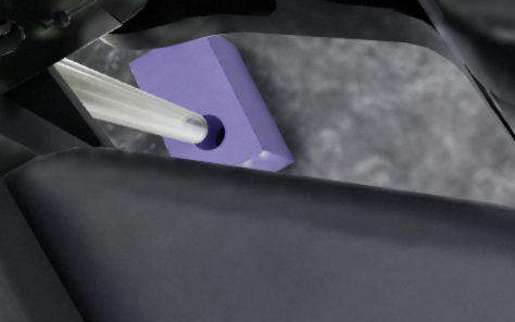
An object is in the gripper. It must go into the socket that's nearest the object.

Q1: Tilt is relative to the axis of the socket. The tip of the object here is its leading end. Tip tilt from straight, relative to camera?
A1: 6° away from the camera.

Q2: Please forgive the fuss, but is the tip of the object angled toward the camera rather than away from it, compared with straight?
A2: No

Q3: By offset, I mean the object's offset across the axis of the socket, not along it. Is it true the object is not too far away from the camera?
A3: No

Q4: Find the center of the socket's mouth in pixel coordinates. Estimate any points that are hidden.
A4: [207, 132]

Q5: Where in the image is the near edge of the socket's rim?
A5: [223, 138]

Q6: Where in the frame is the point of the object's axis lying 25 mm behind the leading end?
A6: [173, 121]

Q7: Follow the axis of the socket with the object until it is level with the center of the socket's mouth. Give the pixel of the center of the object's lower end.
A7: [194, 129]

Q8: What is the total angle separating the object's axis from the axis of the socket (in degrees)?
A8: 6
